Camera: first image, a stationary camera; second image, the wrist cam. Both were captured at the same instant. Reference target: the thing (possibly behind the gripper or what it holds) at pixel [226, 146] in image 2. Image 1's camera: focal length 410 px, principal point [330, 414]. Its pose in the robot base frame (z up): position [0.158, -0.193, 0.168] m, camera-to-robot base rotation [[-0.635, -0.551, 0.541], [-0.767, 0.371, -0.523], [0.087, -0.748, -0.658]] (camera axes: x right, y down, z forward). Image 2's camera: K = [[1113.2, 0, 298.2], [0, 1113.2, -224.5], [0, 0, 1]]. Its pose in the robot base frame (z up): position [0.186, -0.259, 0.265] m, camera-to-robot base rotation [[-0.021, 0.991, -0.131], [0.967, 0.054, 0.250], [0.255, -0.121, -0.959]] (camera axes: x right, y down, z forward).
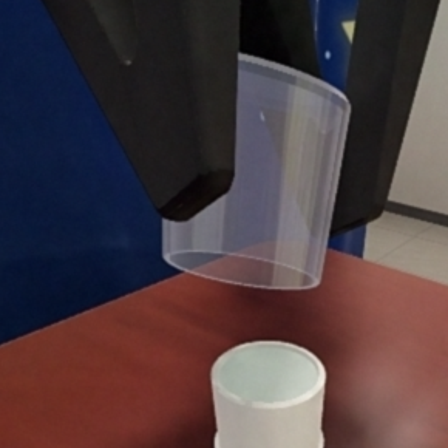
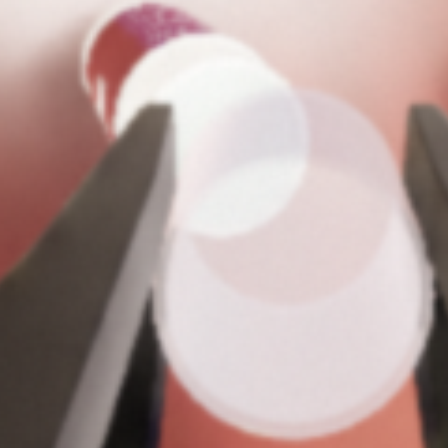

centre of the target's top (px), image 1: [269, 370]
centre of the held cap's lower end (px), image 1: [245, 268]
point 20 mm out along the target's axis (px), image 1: [267, 271]
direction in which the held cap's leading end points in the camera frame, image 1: [-0.19, 0.87, 0.46]
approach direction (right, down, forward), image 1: [-0.09, 0.75, 0.66]
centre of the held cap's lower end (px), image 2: [288, 200]
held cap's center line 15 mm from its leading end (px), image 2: [291, 255]
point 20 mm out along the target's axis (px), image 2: [260, 182]
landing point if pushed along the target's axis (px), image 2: [249, 161]
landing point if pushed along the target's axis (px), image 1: [250, 370]

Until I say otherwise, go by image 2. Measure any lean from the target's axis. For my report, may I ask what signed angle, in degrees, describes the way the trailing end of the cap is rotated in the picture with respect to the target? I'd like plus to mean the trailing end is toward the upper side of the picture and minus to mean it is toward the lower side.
-6°

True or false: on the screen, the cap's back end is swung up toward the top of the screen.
False

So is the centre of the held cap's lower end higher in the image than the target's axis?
no

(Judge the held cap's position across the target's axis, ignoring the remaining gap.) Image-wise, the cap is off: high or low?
Low
